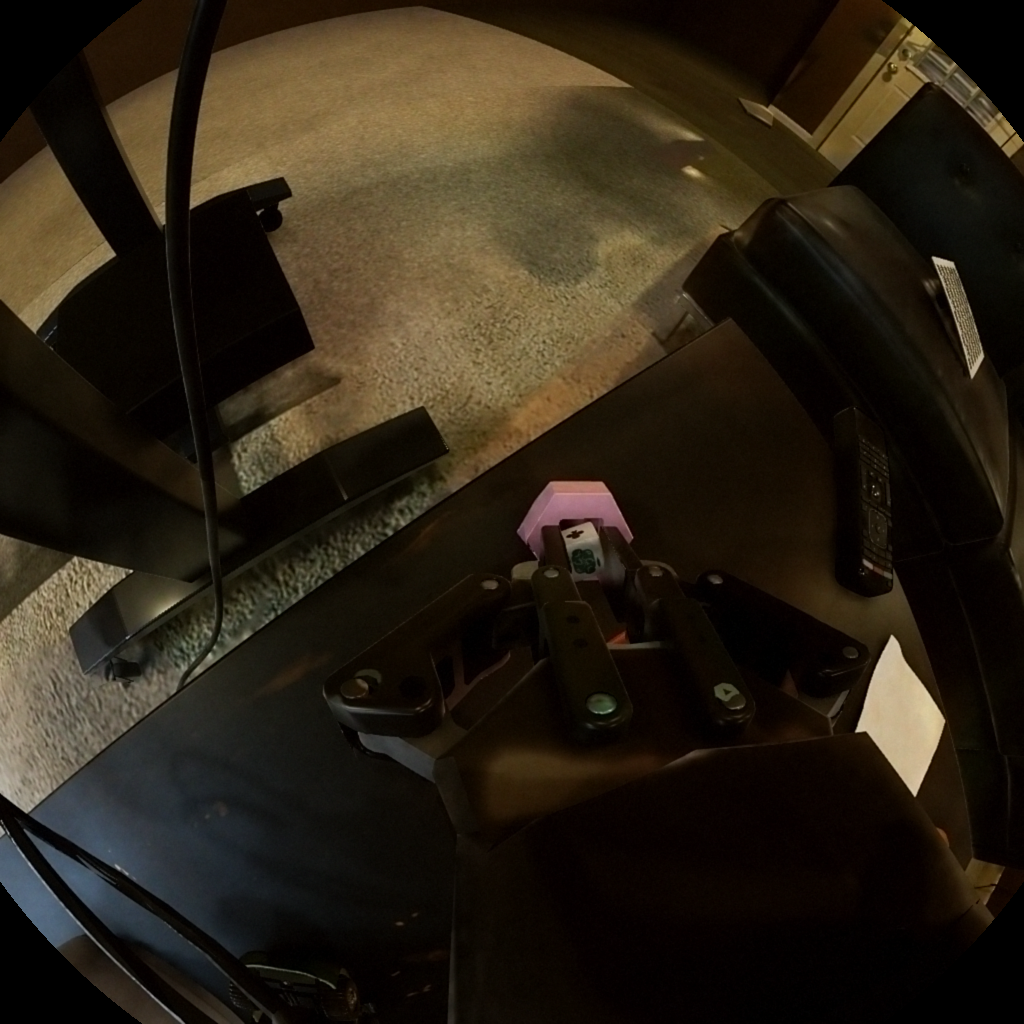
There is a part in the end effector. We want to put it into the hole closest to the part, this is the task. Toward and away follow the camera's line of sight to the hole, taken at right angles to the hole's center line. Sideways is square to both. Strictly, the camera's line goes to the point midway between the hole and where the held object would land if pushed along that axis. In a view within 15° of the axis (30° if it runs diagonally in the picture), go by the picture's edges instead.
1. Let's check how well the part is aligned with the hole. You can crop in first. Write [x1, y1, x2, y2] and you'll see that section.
[540, 500, 650, 610]
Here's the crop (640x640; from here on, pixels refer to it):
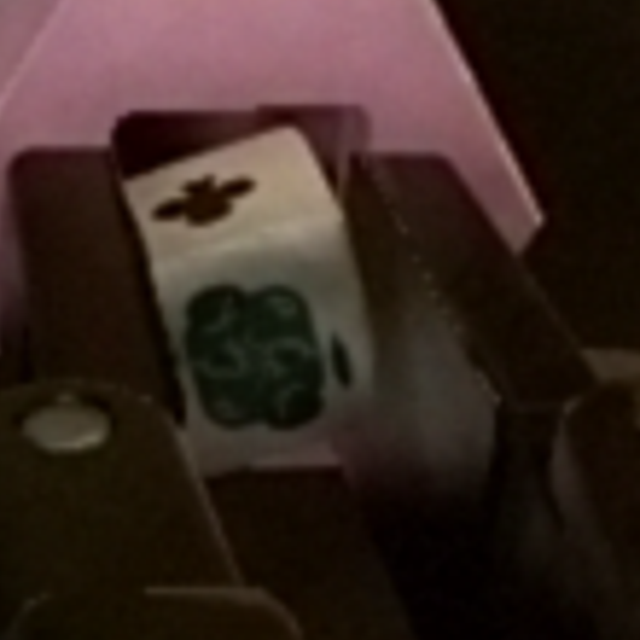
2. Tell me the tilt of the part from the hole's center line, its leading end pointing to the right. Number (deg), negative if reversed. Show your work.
Leading end at [215, 255]
10 mm back along its center line: [237, 318]
If it were straight, that would be at [237, 316]
The difference has a component of 1.0 px to the left
At about 15.03 px/mm, that's 1.0 / 15.03 = 0.1 mm
Its rear end leans asin(0.1 / 10) = 1° that way, so its leading end points to the right
Answer: 1
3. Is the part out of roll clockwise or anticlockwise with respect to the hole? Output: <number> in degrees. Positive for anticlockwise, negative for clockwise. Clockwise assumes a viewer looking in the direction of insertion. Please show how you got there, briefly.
Across its leading end, its midline runs from [106, 288] to [324, 221]
Matched to the hole, that would run from [102, 256] to [327, 253]
So it's rolled about 18° anticlockwise
Answer: 18
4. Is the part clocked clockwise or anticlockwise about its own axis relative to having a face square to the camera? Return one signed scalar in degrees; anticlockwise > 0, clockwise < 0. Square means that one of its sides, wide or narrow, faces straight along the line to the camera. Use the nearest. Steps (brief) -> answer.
Across its leading end, its midline runs from [106, 288] to [324, 221]
Square to the camera, that would run from [107, 292] to [323, 217]
So it's rolled about 2° clockwise
Answer: -2
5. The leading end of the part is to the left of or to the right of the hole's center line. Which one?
left
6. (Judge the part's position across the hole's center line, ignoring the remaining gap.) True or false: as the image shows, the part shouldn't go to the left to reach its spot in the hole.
True
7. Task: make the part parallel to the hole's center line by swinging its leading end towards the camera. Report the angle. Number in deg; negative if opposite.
-1
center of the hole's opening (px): [236, 229]
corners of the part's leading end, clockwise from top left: [74, 186], [296, 118], [350, 321], [137, 386]
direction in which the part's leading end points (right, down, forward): [-0.01, -0.36, 0.93]
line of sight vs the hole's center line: 25°
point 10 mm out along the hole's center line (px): [259, 288]
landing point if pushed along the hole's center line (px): [211, 243]
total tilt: 1°
